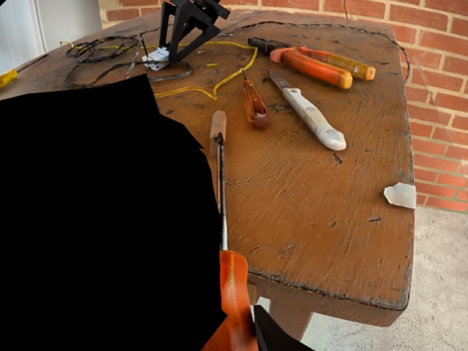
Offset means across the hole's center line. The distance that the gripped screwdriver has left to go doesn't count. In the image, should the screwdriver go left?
Yes
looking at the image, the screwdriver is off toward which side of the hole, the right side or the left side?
the right side
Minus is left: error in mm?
2 mm
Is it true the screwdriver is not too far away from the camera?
Yes
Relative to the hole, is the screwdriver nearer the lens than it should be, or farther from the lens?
Nearer
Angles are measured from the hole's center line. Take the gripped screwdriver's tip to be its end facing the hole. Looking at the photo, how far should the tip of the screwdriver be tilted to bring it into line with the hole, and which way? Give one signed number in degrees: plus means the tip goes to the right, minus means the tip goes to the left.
4°
